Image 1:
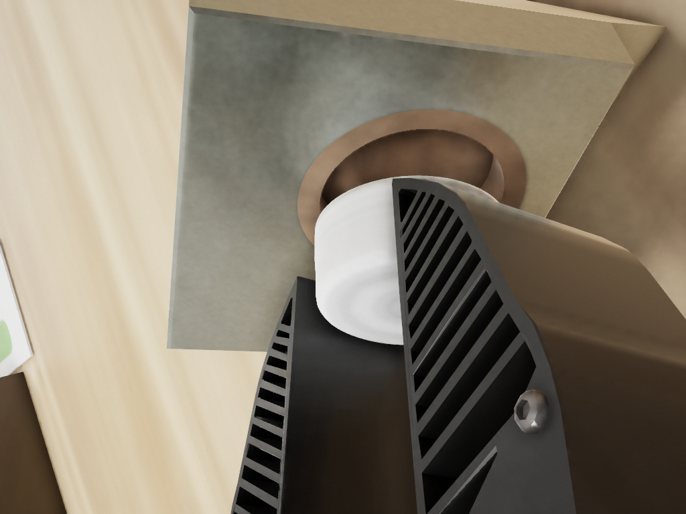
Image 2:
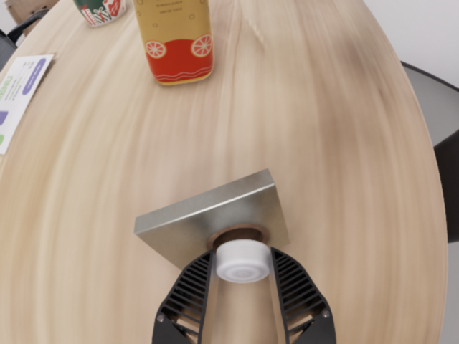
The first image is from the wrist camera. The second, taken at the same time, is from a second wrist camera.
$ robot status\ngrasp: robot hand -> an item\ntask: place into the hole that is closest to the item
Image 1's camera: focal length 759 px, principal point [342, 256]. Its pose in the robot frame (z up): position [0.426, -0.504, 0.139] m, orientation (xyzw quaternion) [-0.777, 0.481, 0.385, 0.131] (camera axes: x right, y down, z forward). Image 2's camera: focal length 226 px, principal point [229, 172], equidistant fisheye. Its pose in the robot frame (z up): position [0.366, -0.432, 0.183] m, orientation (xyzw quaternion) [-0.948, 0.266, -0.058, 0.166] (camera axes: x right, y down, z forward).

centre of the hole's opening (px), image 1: [412, 201]
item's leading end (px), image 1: [410, 233]
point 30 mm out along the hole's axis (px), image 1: [444, 345]
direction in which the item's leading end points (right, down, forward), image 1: [0.01, -0.86, 0.52]
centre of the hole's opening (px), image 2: [238, 242]
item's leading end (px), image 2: [242, 253]
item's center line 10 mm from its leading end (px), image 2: [243, 268]
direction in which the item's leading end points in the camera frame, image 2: [0.02, -0.64, 0.77]
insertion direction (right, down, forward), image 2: [-0.17, -0.64, 0.75]
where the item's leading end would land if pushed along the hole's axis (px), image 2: [239, 240]
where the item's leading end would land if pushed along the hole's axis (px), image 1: [402, 193]
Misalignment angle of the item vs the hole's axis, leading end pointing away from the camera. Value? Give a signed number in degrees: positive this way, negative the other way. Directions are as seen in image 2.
+2.3
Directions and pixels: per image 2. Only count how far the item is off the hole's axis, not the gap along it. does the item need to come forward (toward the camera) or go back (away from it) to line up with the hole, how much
back, 2.5 mm
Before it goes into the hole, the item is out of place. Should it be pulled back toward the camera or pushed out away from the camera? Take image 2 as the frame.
Pushed out
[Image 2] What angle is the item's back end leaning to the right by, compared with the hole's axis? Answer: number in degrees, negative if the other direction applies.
-10.9
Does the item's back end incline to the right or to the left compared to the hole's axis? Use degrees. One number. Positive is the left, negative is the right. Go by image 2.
+10.9
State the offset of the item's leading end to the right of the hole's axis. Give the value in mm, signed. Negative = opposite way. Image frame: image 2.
+1.2
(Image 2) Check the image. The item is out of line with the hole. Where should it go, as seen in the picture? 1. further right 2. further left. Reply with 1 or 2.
2
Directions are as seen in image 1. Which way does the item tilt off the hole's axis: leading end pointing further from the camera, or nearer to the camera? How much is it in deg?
7.7 deg nearer
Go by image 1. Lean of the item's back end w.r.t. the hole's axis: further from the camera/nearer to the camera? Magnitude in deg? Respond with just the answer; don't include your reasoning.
7.7 deg further
